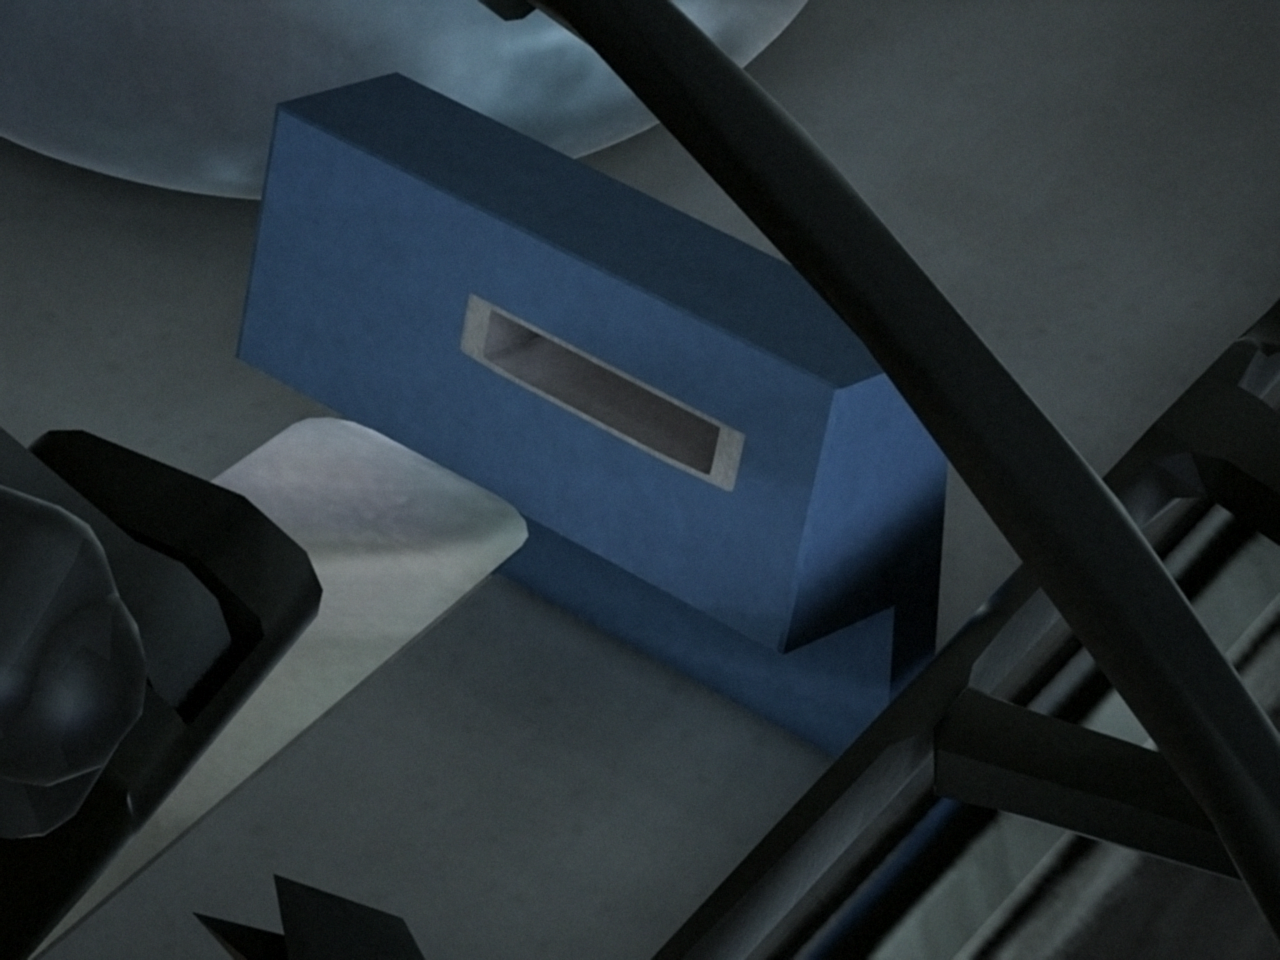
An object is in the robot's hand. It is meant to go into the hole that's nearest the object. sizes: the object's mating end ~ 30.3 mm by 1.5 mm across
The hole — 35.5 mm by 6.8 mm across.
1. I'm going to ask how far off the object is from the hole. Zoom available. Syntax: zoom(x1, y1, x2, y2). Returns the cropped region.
zoom(200, 50, 910, 760)
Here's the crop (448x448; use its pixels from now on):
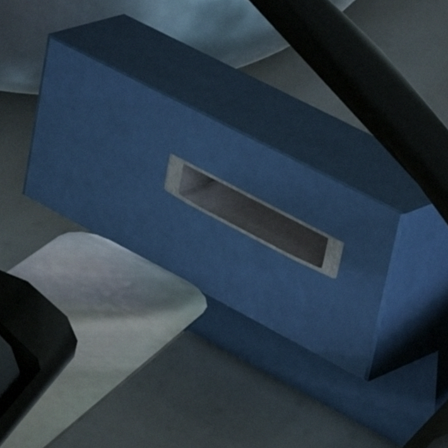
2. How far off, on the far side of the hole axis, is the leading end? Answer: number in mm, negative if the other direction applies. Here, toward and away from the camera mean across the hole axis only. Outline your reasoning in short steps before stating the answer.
Leading end at [147, 263], hole at [251, 216]
Gap along the axis ≈ 32.1 mm
Pushed straight in, it lands at [259, 222]
Its miss has a component of 5.7 px toward the camera
Scale that way ≈ 4.0 px/mm
Offset = 5.7 / 4.0 = 1.4 mm
Answer: -1.4
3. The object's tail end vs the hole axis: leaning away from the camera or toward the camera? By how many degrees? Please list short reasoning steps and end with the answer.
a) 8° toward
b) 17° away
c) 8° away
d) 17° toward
If it were straight, the object would be seen about 44° from end-on
It's seen about 36° from end-on
Its tail end leans 44 - 36 = 8° toward the camera, so its leading end points away from the camera
Answer: a
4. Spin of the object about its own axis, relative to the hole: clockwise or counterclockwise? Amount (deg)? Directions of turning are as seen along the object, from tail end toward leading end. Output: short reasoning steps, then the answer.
Across its leading end, its midline runs from [90, 232] to [205, 293]
Matched to the hole, that would run from [88, 240] to [207, 285]
So it's rolled about 8° clockwise
Answer: clockwise, 8°
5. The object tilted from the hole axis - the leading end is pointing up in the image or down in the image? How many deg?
up, 11°
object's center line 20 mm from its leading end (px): [93, 305]
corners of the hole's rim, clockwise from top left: [183, 163], [328, 238], [321, 270], [177, 195]
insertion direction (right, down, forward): [0.62, -0.24, 0.75]
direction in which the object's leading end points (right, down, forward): [0.43, -0.37, 0.82]
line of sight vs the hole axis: 42°
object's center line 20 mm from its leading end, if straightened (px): [72, 290]
